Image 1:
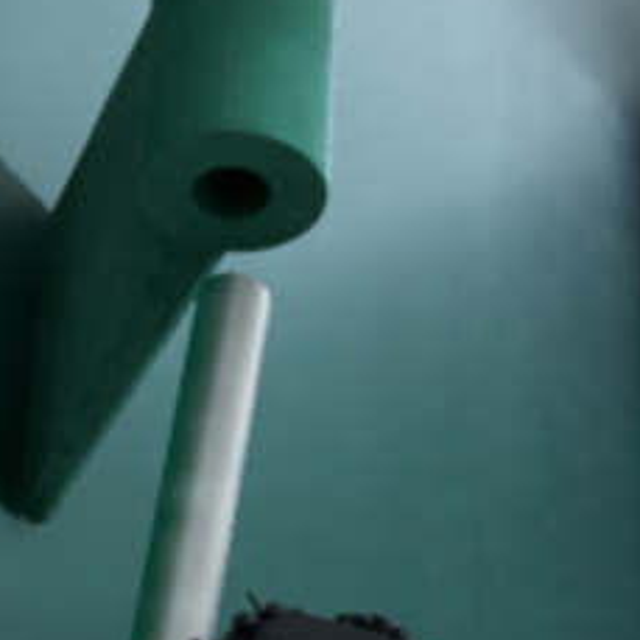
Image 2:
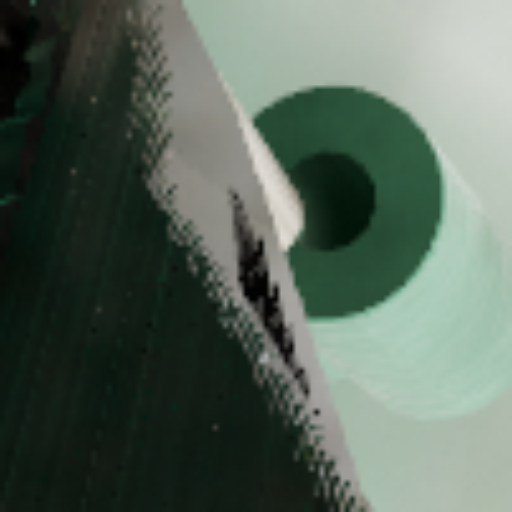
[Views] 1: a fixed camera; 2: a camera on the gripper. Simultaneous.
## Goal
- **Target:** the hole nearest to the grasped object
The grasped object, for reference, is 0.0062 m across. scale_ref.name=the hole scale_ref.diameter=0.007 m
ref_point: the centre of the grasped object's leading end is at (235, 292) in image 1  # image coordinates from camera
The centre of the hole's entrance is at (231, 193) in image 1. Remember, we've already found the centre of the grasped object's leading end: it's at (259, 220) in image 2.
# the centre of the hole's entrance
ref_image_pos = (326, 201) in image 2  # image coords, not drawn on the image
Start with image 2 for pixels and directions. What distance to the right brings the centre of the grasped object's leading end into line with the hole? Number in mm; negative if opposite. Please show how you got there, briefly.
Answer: Leading end at (259, 220), hole at (326, 201)
Gap along the axis ≈ 7.5 mm
Pushed straight in, it lands at (285, 245)
Its miss has a component of 41.1 px to the left
Scale that way ≈ 14.33 px/mm
Offset = 41.1 / 14.33 = 2.9 mm
Answer: +2.9
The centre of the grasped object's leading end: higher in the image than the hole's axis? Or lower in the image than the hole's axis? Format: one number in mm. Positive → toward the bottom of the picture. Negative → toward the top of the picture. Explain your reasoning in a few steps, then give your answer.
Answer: Leading end at (259, 220), hole at (326, 201)
Gap along the axis ≈ 7.5 mm
Pushed straight in, it lands at (285, 245)
Its miss has a component of 42.1 px toward the bottom of the picture
Scale that way ≈ 14.53 px/mm
Offset = 42.1 / 14.53 = 2.9 mm
Answer: +2.9
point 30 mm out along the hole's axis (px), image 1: (213, 486)
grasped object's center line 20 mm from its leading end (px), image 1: (201, 476)
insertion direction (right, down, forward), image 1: [0.09, -0.78, 0.63]
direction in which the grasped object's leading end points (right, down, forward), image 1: [0.18, -0.72, 0.67]
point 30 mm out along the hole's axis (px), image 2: (214, 85)
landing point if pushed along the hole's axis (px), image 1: (239, 223)
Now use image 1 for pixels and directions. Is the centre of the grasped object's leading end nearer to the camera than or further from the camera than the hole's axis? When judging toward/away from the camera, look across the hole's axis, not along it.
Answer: further
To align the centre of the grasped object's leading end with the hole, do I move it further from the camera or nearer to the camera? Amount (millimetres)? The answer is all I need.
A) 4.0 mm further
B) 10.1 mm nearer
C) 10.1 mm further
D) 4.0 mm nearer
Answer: D
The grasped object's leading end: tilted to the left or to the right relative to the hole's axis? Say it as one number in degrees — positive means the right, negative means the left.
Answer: +5
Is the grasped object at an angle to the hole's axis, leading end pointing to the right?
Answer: yes
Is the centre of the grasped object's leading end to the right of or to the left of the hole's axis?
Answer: right
